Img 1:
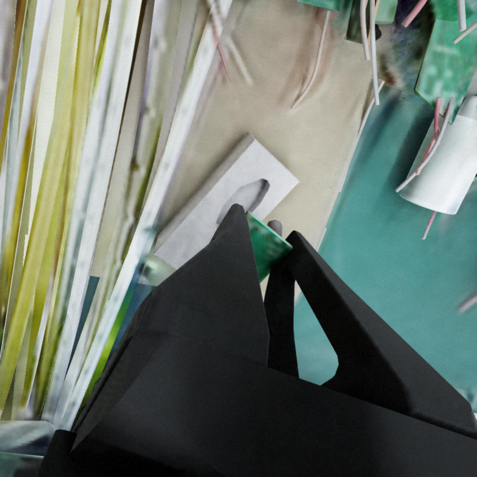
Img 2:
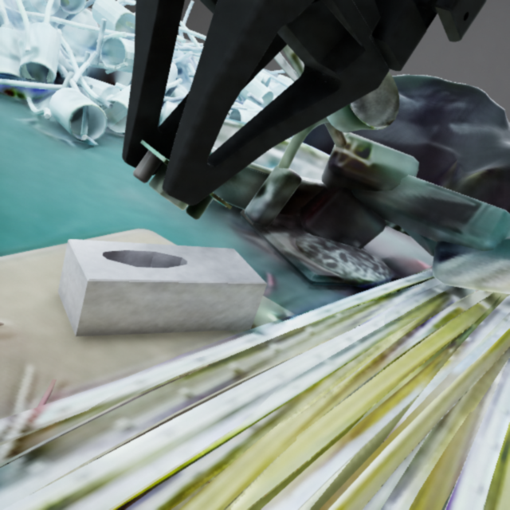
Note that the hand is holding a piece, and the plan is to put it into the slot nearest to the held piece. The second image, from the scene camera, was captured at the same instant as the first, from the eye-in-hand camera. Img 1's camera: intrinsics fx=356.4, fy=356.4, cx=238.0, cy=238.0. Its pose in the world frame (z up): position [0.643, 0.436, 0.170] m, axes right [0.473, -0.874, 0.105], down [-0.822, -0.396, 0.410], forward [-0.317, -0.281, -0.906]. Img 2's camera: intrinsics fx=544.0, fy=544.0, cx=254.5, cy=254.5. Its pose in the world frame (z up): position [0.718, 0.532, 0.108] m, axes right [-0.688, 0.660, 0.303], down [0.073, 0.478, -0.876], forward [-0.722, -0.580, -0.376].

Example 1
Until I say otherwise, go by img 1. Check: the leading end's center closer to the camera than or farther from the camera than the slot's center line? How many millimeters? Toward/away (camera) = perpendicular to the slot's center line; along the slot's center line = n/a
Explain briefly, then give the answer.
Img 1: leading end at (249, 236), slot at (241, 204)
Img 2: leading end at (165, 199), slot at (147, 259)
Let g be the gap along the axis, d the offset away from img 1's camera, and s the offset to the right in img 1
s ≈ -0.7 mm
In img 1 it looks 12.5 mm out along the axis: 0.34 g + 0.94 d + 0.01 s = 12.5
In img 2 it looks 21.4 mm out along the axis: 0.9 g + 0.43 d + 0.03 s = 21.4
Solving: g = 21.1 mm, d = 5.7 mm
=> Farther, 5.7 mm
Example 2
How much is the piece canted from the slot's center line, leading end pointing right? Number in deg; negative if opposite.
17
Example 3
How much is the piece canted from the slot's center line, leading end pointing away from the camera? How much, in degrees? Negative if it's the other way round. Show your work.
Leading end at (249, 236)
10 mm back along its center line: (248, 256)
If it were straight, that would be at (253, 247)
The difference has a component of 8.4 px farther from the camera
At about 2.41 px/mm, that's 8.4 / 2.41 = 3.5 mm
Its rear end leans asin(3.5 / 10) = 20° that way, so its leading end points closer to the camera
=> -20
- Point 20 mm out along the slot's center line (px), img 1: (247, 221)
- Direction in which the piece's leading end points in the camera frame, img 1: [0.08, -0.76, 0.65]
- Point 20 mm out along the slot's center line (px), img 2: (160, 207)
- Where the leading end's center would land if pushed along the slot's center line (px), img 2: (151, 253)
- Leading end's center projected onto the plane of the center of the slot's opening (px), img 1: (243, 216)
